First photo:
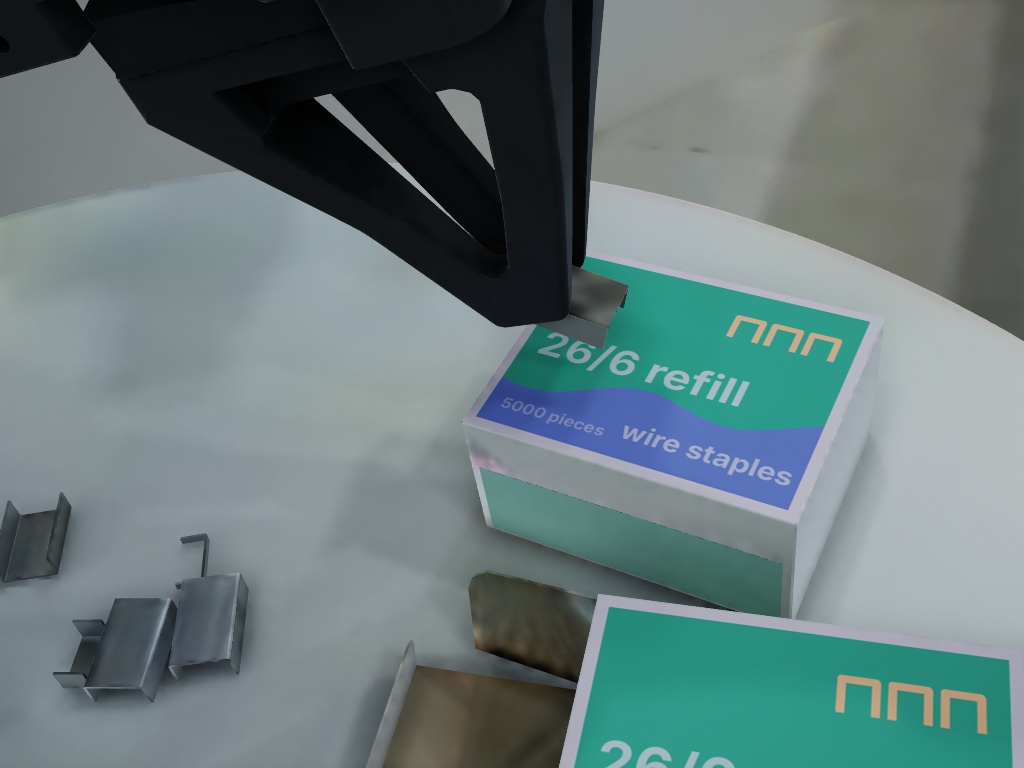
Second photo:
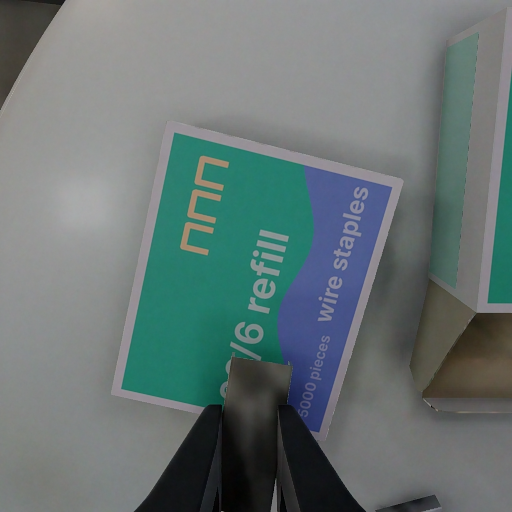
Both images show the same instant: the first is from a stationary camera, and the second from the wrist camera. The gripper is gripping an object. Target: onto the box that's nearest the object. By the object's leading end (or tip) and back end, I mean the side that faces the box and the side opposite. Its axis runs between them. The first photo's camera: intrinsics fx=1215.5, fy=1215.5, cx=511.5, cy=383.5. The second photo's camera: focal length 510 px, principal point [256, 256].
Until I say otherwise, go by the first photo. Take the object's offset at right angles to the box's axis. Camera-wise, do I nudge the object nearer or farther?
nearer

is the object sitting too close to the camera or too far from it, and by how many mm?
too far from the camera, 6.4 mm

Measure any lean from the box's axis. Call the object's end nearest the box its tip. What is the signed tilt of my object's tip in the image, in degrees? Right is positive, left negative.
-14°

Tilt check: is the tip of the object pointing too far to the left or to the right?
left

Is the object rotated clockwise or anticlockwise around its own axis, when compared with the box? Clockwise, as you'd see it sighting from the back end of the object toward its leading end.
Anticlockwise

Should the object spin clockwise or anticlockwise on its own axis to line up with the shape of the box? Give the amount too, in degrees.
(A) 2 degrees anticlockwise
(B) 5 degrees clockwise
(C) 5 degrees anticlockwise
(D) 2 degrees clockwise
B

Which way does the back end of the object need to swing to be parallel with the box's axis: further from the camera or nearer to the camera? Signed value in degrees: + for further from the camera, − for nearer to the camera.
+3

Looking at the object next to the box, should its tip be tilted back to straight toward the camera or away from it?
Its tip should be tilted back toward the camera.
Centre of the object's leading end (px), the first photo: [538, 300]
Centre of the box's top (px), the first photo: [674, 368]
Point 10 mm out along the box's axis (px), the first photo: [672, 331]
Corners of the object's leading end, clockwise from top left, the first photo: [478, 253], [624, 306], [602, 349], [452, 293]
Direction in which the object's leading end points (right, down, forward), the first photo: [-0.11, 0.65, 0.76]
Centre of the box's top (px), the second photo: [251, 292]
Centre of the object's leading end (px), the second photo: [250, 428]
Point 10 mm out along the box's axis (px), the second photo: [251, 305]
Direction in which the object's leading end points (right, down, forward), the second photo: [-0.01, 0.04, 1.00]
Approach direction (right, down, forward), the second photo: [-0.01, -0.21, 0.98]
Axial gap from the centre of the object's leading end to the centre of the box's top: 15.6 mm
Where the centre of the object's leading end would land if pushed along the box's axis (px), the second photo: [250, 392]
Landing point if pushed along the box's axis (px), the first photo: [548, 358]
